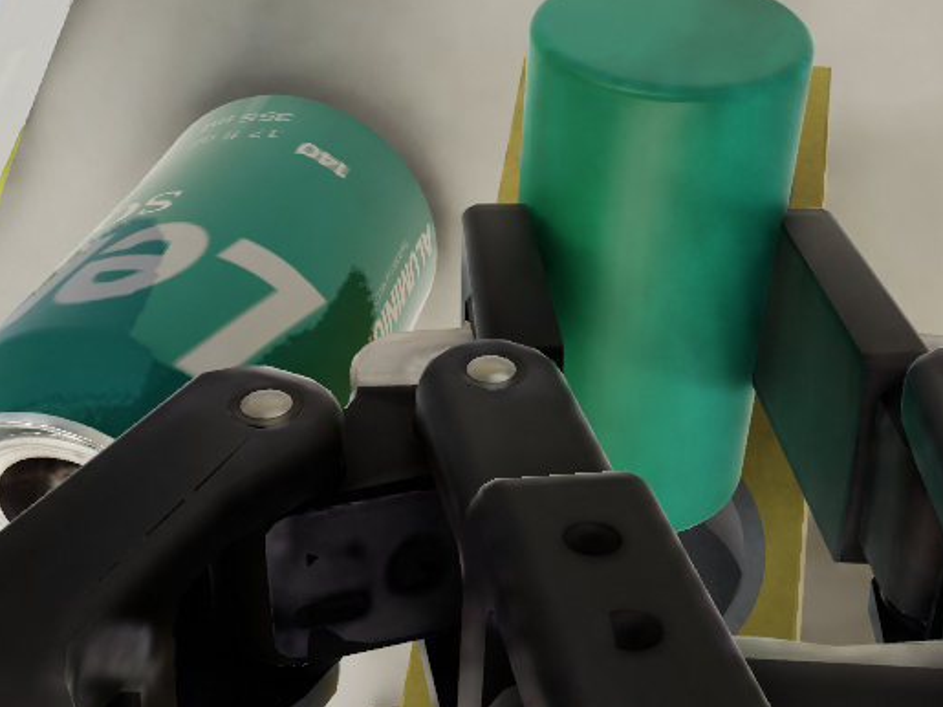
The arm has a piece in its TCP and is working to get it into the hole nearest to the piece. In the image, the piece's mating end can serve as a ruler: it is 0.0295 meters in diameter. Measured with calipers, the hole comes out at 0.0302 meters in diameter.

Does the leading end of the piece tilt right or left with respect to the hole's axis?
left
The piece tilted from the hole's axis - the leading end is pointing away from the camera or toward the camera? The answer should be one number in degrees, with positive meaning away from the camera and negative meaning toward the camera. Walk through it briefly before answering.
Leading end at (619, 454)
50 mm back along its center line: (658, 105)
If it were straight, that would be at (573, 263)
The difference has a component of 163.4 px away from the camera
At about 8.27 px/mm, that's 163.4 / 8.27 = 19.8 mm
Its back end leans asin(19.8 / 50) = 23° that way, so its leading end points toward the camera
Answer: -23
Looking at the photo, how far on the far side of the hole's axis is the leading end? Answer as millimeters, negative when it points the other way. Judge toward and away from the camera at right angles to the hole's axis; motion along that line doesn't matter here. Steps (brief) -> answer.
Leading end at (619, 454), hole at (627, 544)
Gap along the axis ≈ 18.5 mm
Pushed straight in, it lands at (632, 505)
Its miss has a component of 36.5 px away from the camera
Scale that way ≈ 7.33 px/mm
Offset = 36.5 / 7.33 = 5.0 mm
Answer: +5.0
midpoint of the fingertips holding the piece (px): (639, 276)
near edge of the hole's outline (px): (655, 658)
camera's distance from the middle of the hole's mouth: 20.9 cm
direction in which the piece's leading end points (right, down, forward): [0.01, 0.86, 0.51]
